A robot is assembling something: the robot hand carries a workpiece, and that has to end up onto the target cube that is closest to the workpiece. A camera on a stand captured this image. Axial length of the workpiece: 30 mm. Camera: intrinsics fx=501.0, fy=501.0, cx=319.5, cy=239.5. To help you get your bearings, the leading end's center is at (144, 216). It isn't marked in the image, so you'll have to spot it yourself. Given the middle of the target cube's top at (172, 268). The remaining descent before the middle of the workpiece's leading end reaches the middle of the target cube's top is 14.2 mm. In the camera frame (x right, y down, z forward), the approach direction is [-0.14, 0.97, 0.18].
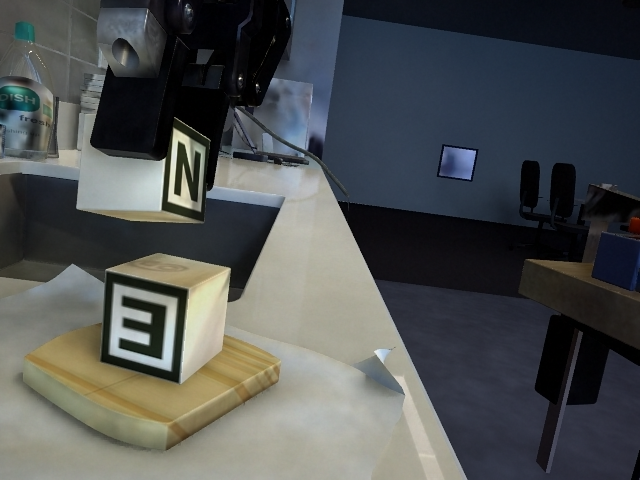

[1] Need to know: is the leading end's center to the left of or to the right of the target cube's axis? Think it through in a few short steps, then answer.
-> Leading end at (144, 216), target cube at (172, 268)
Gap along the axis ≈ 14.2 mm
Pushed straight on, it lands at (141, 257)
Its miss has a component of 31.6 px to the left
Scale that way ≈ 3.16 px/mm
Offset = 31.6 / 3.16 = 10.0 mm
Final answer: Left
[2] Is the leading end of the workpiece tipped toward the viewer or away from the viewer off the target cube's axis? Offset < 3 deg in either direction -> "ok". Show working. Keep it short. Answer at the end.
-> If it were straight, the workpiece would be seen about 80° from end-on
It's seen about 96° from end-on
Its top leans 96 - 80 = 16° away from the viewer, so its leading end points toward the viewer
Final answer: Toward
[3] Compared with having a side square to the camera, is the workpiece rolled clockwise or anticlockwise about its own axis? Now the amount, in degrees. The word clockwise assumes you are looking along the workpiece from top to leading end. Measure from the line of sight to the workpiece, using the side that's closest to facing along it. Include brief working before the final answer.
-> Across its leading end, its midline runs from (105, 215) to (184, 218)
Square to the camera, that would run from (95, 212) to (189, 221)
So it's rolled about 33° clockwise
Final answer: 33 deg clockwise
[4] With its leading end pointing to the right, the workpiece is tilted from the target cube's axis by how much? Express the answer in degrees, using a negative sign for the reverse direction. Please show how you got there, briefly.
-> Leading end at (144, 216)
10 mm back along its center line: (146, 187)
If it were straight, that would be at (146, 187)
The difference has a component of 0.2 px to the right
At about 3.18 px/mm, that's 0.2 / 3.18 = 0.1 mm
Its top leans asin(0.1 / 10) = 1° that way, so its leading end points to the left
Final answer: -1
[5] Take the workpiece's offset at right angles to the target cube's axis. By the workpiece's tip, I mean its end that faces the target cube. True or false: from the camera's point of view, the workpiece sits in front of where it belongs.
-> False
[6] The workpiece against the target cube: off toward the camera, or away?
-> away
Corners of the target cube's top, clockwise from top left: (102, 268), (157, 252), (232, 267), (190, 287)
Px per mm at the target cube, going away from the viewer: 0.8
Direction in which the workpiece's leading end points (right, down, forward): [-0.06, 1.00, -0.08]
